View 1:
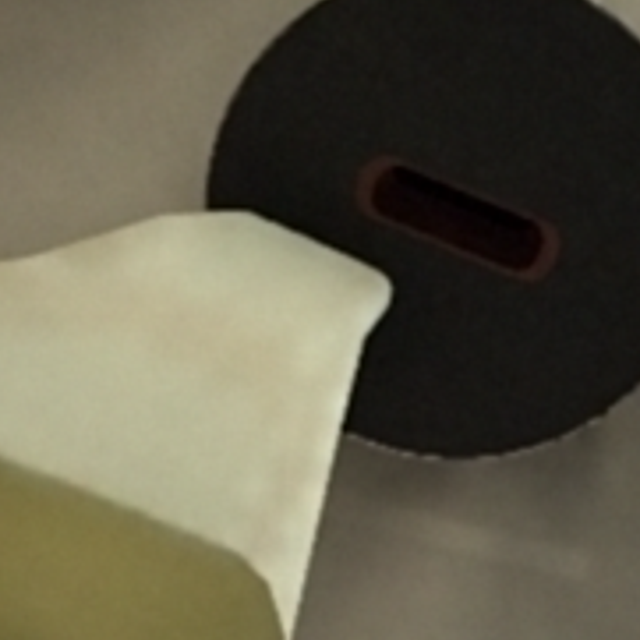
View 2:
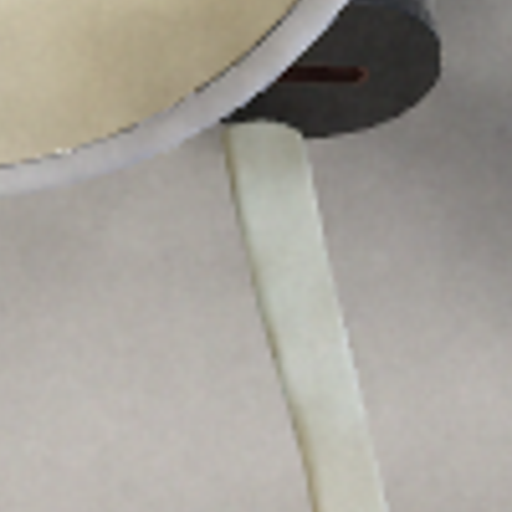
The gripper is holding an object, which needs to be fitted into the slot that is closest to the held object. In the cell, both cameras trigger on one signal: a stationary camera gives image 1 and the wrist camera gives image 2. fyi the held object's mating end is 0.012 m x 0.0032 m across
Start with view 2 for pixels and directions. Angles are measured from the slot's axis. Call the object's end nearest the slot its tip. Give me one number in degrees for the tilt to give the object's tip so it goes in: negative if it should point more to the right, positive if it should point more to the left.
-2°

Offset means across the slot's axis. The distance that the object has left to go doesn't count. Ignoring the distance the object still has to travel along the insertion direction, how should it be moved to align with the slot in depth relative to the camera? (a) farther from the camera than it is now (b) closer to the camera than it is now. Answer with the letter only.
b

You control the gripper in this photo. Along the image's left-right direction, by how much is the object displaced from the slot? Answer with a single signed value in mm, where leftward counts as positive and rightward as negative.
+9.4 mm

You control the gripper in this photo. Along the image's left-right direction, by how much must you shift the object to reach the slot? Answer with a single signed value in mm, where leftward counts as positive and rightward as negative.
-9.4 mm

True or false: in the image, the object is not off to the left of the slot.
False

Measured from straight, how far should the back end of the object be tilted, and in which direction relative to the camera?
12°, away from the camera

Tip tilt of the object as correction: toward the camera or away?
As correction, the tip should be tilted 12° toward the camera.

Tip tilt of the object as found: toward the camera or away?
As found, the tip is tilted 12° away from the camera.
